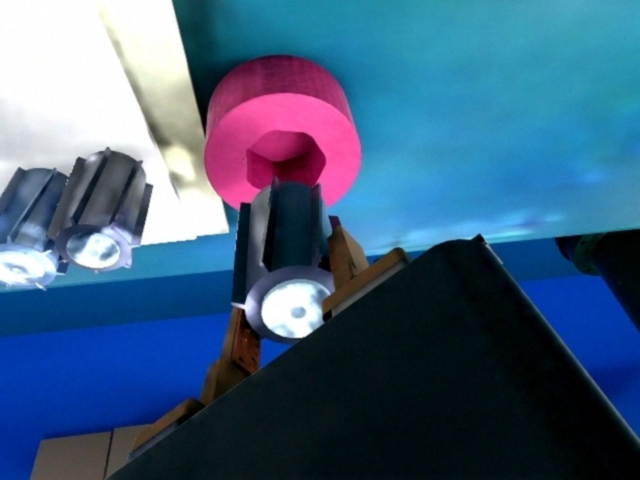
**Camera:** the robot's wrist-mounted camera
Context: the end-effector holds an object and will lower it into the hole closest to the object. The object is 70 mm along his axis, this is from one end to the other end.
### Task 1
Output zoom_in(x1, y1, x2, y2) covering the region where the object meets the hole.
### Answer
zoom_in(90, 0, 470, 380)
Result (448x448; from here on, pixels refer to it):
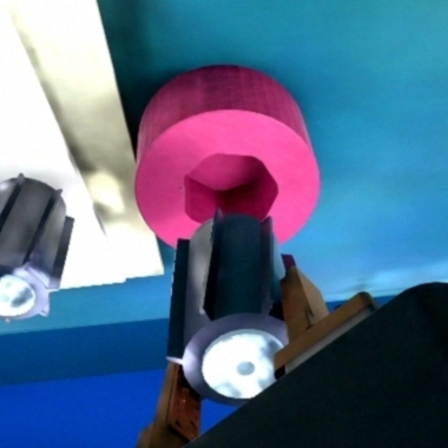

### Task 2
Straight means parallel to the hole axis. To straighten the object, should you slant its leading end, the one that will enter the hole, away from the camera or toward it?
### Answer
toward

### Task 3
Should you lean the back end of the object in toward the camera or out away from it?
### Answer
away

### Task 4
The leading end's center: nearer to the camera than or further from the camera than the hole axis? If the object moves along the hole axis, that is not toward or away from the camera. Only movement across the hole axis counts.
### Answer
Nearer

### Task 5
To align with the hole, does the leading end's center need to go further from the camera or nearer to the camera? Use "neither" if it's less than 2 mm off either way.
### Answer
Further

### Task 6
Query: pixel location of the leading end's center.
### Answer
(233, 255)

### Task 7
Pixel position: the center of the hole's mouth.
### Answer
(229, 194)

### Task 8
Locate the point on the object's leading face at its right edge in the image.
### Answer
(279, 250)

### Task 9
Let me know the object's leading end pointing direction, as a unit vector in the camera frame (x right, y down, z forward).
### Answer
[-0.11, -0.55, 0.83]

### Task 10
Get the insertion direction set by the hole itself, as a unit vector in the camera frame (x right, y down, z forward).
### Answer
[-0.12, -0.72, 0.68]

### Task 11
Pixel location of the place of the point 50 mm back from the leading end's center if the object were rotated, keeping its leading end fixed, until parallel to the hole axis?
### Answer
(243, 351)
